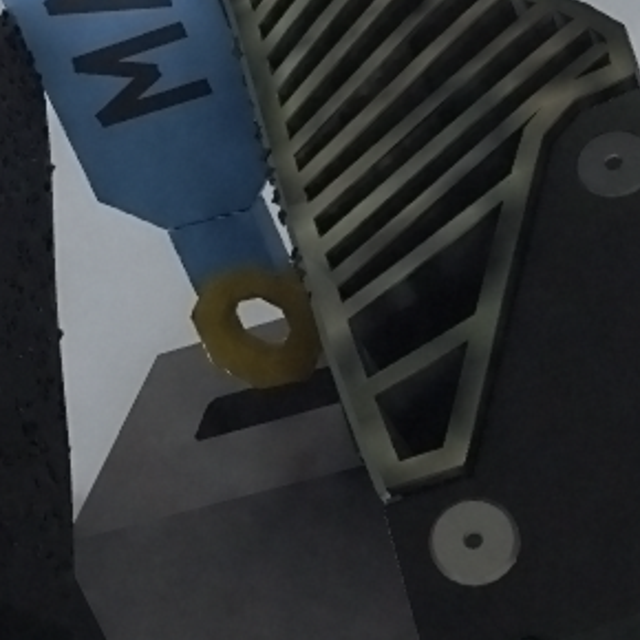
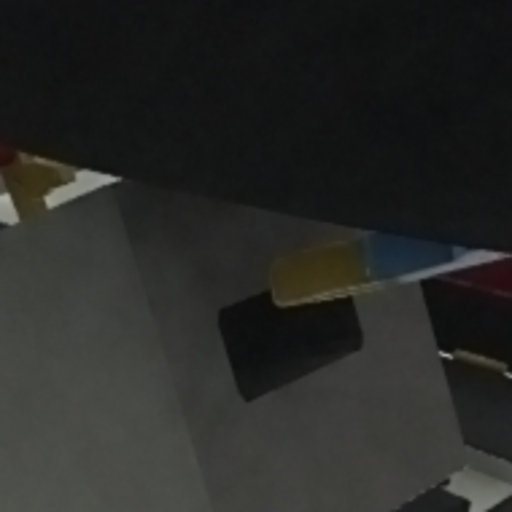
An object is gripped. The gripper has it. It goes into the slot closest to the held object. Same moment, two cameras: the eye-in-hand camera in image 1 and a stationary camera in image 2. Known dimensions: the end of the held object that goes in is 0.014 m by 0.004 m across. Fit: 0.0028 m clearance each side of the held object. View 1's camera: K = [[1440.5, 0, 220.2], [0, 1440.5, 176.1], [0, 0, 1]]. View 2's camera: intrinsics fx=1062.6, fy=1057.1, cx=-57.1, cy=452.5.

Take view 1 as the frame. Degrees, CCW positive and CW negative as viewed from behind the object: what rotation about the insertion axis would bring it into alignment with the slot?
9.8°

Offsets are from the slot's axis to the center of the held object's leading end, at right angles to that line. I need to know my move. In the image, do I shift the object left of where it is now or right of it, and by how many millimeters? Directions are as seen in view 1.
Left of it, 2 mm

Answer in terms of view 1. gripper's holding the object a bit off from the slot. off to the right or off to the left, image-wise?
to the right

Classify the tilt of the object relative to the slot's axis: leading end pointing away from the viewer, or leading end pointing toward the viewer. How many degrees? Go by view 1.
Away, 0.9°

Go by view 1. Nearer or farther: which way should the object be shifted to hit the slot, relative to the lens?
Farther

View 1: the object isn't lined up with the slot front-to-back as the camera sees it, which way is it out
forward, toward the camera
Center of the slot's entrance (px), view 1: x=281, y=398
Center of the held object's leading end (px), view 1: x=288, y=376
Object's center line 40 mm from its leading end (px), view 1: x=132, y=33
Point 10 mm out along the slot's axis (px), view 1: x=246, y=320
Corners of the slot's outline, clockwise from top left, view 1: x=209, y=399, x=368, y=354, x=359, y=397, x=192, y=442
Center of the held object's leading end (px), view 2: x=292, y=284
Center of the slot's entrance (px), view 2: x=294, y=330
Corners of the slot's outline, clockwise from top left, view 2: x=214, y=311, x=341, y=260, x=366, y=346, x=242, y=405
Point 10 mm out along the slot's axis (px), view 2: x=377, y=314
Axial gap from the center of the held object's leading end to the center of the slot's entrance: 5 mm
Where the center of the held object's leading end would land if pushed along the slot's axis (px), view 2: x=256, y=293
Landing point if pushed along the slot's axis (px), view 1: x=304, y=412
